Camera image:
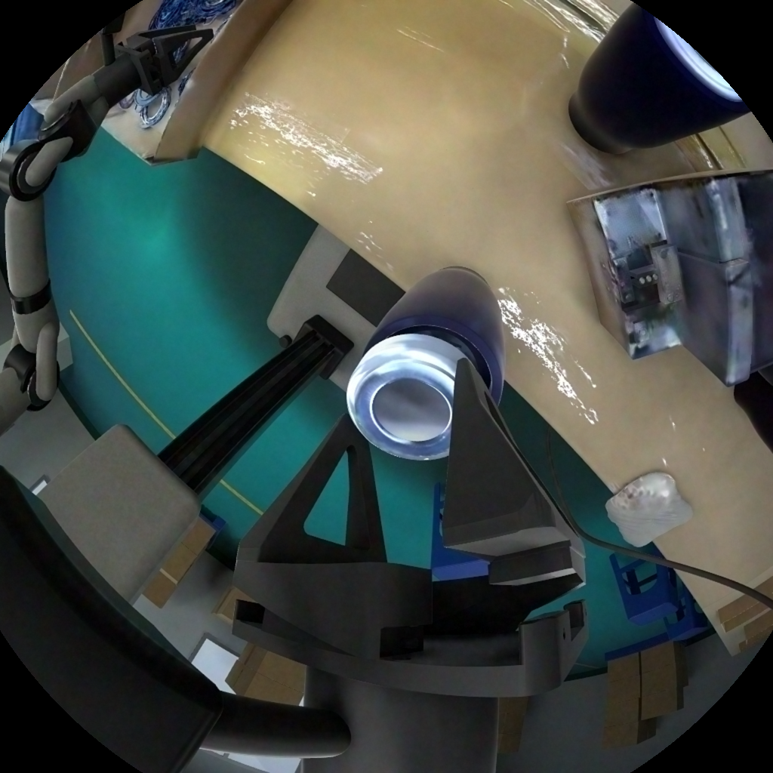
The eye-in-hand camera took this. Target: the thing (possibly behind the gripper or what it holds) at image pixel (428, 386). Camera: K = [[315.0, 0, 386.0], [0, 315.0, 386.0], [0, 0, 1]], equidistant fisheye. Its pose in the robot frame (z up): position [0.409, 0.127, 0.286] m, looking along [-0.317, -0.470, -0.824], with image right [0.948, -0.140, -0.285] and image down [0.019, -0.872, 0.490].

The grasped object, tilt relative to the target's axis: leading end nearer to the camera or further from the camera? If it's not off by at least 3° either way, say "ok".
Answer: ok
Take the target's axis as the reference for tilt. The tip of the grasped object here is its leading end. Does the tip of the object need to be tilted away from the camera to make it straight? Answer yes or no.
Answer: yes
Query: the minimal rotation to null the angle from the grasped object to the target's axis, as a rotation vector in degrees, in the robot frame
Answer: [-3, -2, 0]
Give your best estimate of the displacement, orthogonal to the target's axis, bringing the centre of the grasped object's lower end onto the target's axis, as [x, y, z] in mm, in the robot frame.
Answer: [3.5, -1.2, 0.0]
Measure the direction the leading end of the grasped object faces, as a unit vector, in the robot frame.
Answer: [-0.04, 0.06, -1.00]
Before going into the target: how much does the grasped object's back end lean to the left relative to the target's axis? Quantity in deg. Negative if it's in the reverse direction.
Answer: -3
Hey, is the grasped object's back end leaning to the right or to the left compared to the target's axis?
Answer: Right
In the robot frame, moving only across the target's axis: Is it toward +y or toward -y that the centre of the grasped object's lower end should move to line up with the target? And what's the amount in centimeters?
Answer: 0.12 cm -y
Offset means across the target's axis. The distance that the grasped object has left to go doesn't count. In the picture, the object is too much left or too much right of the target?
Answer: Too much left
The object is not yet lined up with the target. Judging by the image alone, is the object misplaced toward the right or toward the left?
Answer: Toward the left
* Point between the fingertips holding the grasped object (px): [405, 395]
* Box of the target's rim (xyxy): [368, 326, 492, 436]
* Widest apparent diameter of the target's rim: 126 px
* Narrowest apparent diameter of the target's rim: 108 px
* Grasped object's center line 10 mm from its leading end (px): [413, 406]
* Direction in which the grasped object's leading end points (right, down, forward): [0.24, -0.54, 0.81]
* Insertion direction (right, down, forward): [0.29, -0.49, 0.82]
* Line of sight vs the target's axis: 31°
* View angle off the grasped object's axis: 35°
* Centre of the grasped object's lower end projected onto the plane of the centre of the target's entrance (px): [421, 383]
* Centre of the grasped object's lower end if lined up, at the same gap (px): [424, 396]
